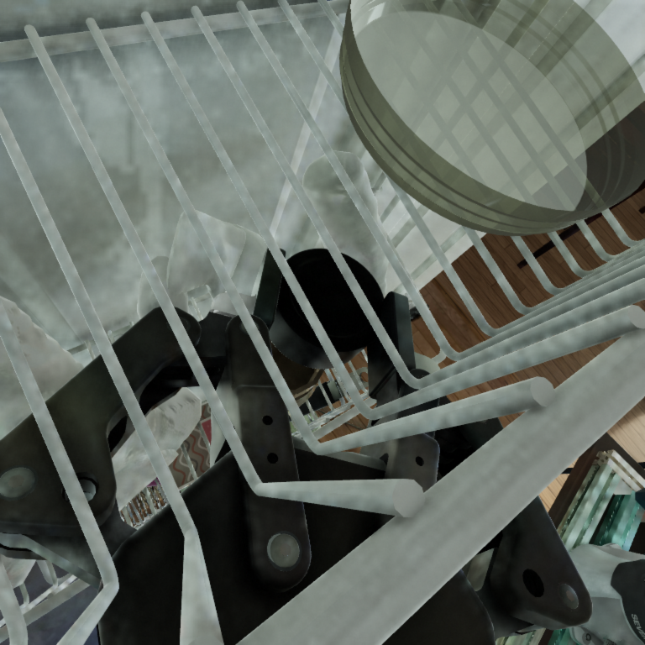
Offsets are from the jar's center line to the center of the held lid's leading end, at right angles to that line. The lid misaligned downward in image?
No
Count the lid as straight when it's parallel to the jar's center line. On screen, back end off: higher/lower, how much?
Higher, 6°
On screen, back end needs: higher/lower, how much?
Lower, 6°
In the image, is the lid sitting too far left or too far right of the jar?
Right
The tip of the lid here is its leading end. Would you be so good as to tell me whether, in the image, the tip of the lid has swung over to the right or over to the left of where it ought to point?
It has swung 5° over to the left.
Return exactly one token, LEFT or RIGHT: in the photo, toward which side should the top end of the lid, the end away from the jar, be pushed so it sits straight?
LEFT
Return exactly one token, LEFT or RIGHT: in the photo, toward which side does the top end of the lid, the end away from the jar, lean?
RIGHT
